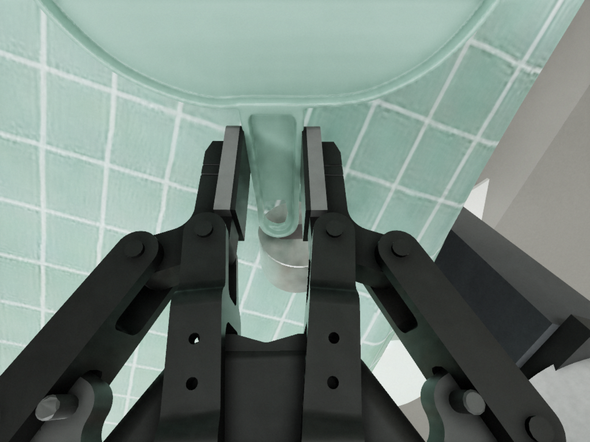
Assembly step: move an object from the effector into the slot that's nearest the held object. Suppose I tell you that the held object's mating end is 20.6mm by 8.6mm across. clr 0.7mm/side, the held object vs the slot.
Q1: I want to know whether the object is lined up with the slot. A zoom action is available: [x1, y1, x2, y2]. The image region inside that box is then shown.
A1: [220, 130, 370, 280]
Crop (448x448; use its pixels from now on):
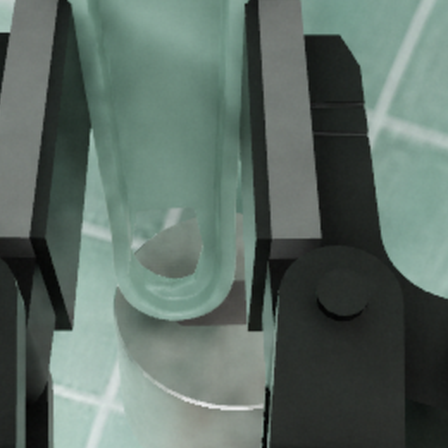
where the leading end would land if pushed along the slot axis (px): (176, 305)

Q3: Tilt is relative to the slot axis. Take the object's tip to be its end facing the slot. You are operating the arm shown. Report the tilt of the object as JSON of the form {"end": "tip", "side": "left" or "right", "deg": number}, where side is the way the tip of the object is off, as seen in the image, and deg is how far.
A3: {"end": "tip", "side": "right", "deg": 1.5}

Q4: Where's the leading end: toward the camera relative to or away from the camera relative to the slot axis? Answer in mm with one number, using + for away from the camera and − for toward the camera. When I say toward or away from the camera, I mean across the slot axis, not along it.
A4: -1.2

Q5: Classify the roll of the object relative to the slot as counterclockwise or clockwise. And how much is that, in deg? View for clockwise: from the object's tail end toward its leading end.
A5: clockwise, 1.4°
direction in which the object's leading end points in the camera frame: [-0.01, 0.58, 0.81]
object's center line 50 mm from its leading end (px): (164, 104)
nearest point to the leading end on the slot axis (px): (233, 300)

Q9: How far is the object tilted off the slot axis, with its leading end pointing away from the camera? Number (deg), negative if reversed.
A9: 1.5

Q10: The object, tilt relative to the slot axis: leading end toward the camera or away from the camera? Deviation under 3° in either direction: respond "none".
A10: none

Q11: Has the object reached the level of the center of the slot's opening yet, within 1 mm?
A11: yes
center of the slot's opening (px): (233, 302)
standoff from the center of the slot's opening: 0.5 mm
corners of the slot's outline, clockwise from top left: (173, 281), (290, 280), (295, 324), (174, 325)
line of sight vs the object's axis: 33.6°
